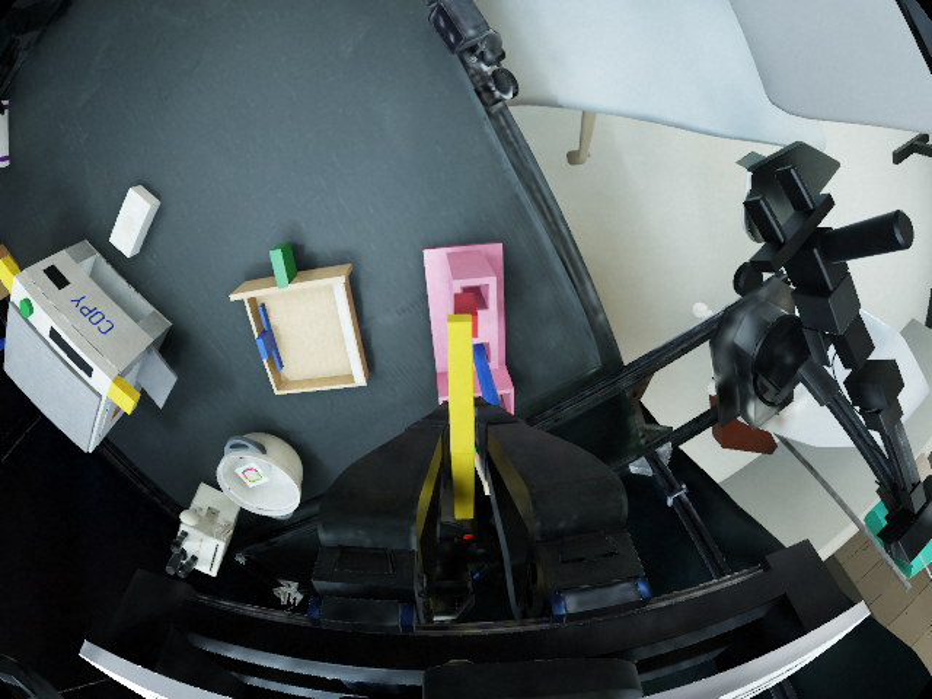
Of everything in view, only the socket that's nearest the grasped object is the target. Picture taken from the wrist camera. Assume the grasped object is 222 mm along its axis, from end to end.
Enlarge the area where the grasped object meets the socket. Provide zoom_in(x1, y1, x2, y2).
zoom_in(390, 220, 540, 370)
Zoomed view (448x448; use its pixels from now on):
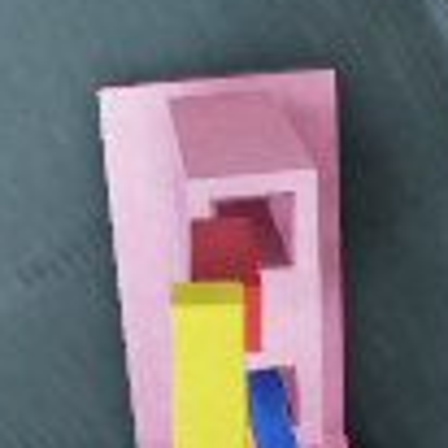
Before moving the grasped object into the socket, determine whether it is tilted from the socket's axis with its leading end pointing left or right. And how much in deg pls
right, 2.1°
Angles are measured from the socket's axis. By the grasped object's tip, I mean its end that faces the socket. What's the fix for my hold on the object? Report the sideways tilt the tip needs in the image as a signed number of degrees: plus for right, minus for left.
-2.1°
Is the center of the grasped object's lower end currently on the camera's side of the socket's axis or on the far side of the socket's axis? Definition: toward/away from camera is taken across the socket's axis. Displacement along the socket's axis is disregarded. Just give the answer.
camera's side
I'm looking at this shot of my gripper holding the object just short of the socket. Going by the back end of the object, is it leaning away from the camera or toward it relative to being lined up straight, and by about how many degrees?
Toward the camera, 8.2°
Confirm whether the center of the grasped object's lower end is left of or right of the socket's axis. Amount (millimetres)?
left, 10 mm
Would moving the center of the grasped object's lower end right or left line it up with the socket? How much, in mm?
right, 10 mm
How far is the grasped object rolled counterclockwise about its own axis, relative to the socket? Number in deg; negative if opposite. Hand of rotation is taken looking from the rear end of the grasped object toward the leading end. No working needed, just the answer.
-3.1
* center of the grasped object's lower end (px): (219, 246)
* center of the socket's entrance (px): (255, 235)
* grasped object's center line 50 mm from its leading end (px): (225, 306)
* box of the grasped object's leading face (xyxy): [188, 217, 249, 275]
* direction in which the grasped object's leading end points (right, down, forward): [-0.03, -0.37, 0.93]
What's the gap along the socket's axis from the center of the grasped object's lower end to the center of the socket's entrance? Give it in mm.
Unclear from this far: probably 1 to 33 mm. A closer look would settle it.
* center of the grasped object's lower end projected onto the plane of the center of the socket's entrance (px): (214, 229)
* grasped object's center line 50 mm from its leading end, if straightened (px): (242, 332)
